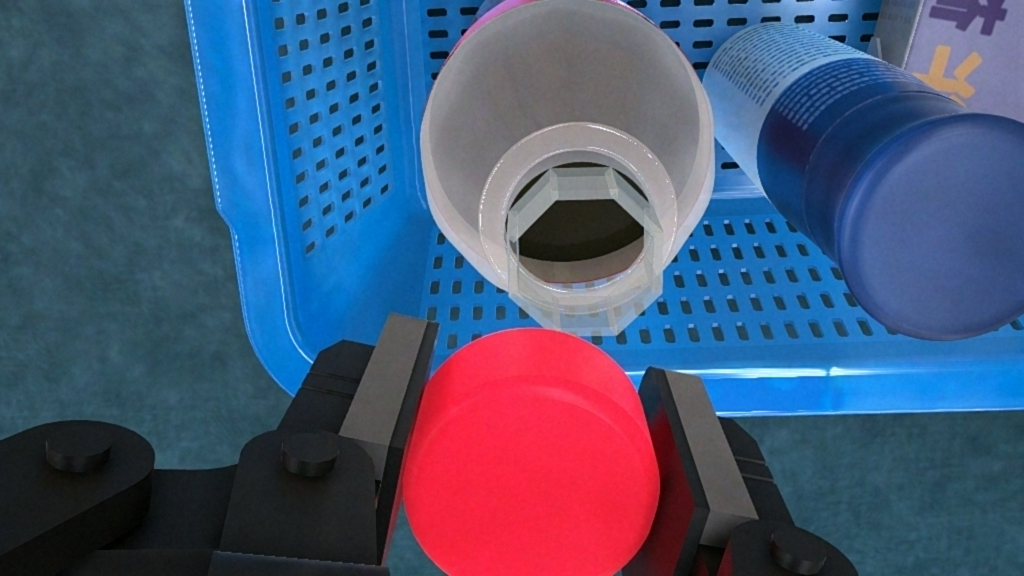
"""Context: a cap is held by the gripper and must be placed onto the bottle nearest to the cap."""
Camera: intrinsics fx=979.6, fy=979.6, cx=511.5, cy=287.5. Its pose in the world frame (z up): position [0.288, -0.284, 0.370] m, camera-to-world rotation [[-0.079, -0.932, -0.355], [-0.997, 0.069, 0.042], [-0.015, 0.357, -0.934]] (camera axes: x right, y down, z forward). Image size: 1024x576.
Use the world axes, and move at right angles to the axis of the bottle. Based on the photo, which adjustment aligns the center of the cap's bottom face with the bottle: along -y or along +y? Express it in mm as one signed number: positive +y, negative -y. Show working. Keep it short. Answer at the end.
Move right ≈ 9.2 mm, along [0.00, -1.00, 0.00]
Move farther from the camera ≈ -13.7 mm, along [-1.00, 0.00, 0.00]
y: 9.2 × -1.0 + -13.7 × 0.0 = -9.2 mm
Final answer: -9.2

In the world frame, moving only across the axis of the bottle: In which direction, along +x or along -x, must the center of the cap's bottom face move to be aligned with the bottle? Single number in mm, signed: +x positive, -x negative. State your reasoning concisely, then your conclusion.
Move right ≈ 9.2 mm, along [0.00, -1.00, 0.00]
Move farther from the camera ≈ -13.7 mm, along [-1.00, 0.00, 0.00]
x: 9.2 × 0.0 + -13.7 × -1.0 = 13.7 mm
Final answer: 13.7

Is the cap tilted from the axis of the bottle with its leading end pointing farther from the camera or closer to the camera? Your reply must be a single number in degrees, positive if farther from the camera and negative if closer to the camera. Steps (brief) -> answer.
If it were straight, the cap would be seen about 29° from end-on
It's seen about 29° from end-on
Its rear end leans 29 - 29 = 0°
Final answer: 0

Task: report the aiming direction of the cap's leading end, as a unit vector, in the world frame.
[-0.01, 0.01, -1.00]

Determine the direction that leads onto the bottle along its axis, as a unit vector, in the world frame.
[0.00, 0.00, -1.00]

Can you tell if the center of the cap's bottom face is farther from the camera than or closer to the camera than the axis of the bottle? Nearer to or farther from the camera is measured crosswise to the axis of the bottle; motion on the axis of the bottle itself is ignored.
farther

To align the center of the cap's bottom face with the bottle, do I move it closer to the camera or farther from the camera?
closer
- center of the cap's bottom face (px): x=529, y=428
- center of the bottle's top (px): x=585, y=265
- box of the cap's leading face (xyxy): [415, 323, 643, 525]
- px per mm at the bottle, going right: 6.9
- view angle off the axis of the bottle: 20 degrees
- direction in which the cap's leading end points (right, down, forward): [0.00, -0.35, 0.94]
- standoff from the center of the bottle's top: 22.3 mm
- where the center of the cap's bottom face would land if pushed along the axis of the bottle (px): x=529, y=355
